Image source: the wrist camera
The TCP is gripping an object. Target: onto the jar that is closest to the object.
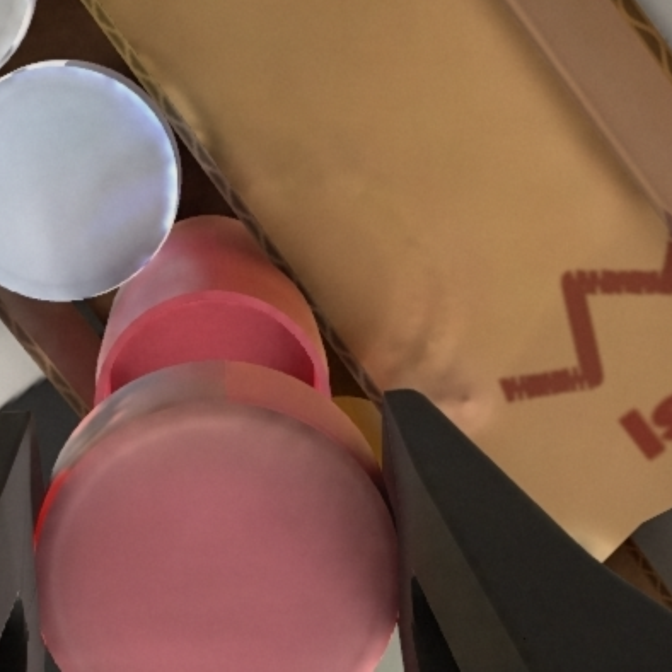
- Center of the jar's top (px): (213, 407)
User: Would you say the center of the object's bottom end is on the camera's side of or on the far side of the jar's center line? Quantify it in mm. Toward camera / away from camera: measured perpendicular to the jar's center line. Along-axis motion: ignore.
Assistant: Far side, 2.3 mm
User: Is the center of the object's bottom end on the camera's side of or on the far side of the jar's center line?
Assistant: Far side
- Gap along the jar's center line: 23.9 mm
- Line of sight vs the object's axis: 27°
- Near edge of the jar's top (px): (209, 289)
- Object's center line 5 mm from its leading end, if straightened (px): (217, 552)
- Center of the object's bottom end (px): (216, 527)
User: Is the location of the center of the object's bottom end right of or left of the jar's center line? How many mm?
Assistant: 0.0 mm
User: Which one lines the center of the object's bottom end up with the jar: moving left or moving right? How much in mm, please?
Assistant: 0.0 mm
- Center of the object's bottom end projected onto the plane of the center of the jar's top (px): (213, 429)
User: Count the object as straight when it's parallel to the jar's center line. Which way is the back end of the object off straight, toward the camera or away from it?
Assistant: Away from the camera, by 3°.
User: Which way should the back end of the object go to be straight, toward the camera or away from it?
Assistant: Toward the camera, by 3°.
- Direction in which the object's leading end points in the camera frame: [-0.01, -0.11, 0.99]
